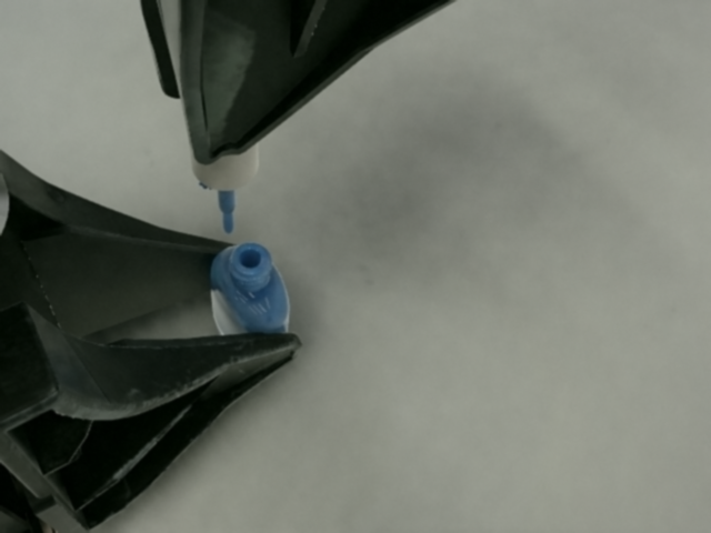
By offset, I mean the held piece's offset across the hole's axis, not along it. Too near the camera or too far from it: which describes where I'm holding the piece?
Too far from it.
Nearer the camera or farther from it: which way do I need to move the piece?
Nearer the camera.
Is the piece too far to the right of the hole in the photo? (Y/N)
N
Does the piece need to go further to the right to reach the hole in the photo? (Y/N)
Y
